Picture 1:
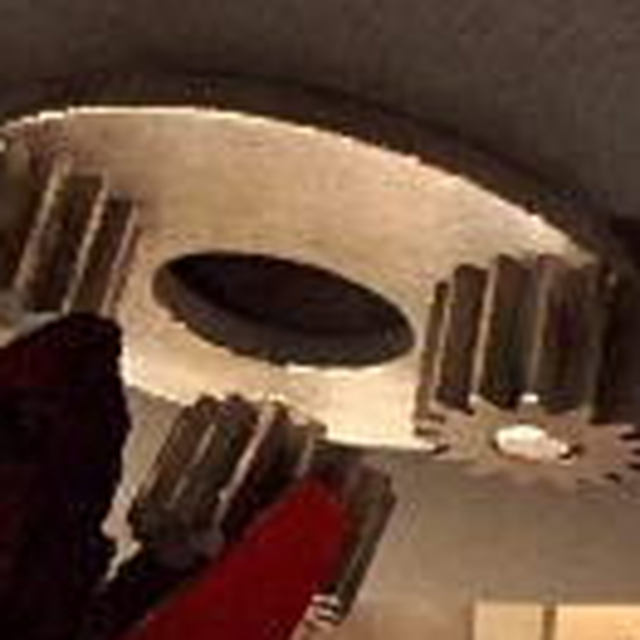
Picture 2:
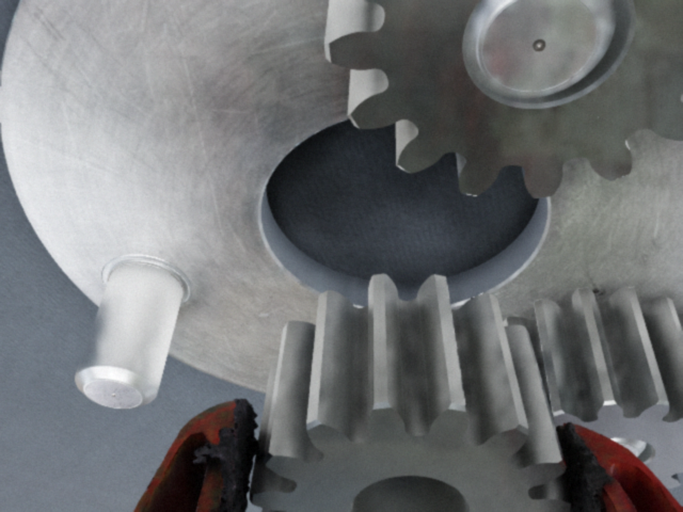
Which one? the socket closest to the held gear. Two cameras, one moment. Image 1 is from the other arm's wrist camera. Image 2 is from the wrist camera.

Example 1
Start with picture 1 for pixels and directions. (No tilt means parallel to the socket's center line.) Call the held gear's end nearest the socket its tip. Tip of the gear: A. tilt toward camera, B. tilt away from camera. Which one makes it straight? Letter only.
A
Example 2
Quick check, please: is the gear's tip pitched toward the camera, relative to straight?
No
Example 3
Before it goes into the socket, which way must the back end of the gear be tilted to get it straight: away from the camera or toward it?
The back end must be tilted 5° away from the camera.
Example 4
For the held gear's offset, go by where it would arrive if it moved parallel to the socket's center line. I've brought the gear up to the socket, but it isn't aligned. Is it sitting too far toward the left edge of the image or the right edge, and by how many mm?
The right edge, 7 mm
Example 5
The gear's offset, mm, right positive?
7 mm
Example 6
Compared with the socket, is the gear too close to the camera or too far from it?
Too far
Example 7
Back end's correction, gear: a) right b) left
a
